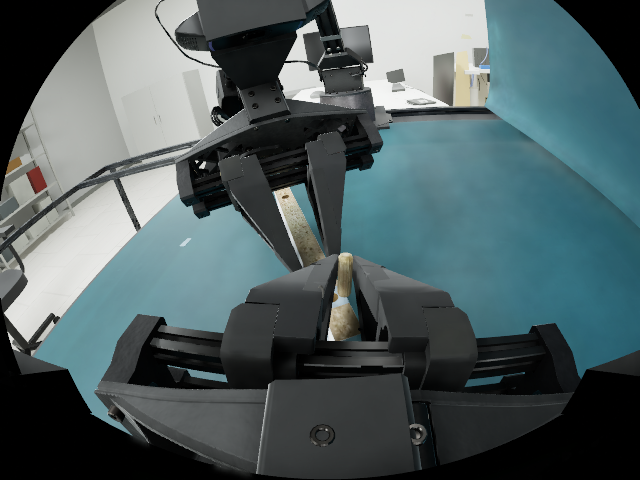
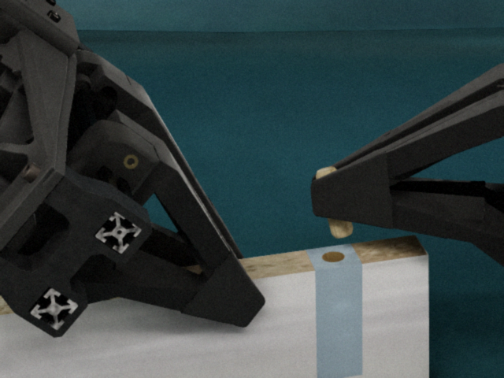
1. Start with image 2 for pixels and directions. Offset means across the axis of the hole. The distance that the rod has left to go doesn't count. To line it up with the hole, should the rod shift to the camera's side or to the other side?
the camera's side

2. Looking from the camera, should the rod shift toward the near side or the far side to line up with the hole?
Near side

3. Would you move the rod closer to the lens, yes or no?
Yes

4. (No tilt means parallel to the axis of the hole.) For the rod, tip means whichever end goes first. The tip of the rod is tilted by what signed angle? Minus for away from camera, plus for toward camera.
+10.7°

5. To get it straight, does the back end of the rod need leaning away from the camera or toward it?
Toward the camera

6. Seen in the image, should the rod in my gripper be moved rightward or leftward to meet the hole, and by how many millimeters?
Leftward, 4 mm

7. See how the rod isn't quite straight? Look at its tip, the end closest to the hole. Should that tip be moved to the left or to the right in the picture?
Left

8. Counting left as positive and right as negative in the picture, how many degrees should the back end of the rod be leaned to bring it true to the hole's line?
-12.0°

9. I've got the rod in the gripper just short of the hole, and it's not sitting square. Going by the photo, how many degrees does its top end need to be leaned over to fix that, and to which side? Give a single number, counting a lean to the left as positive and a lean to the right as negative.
-12.0°
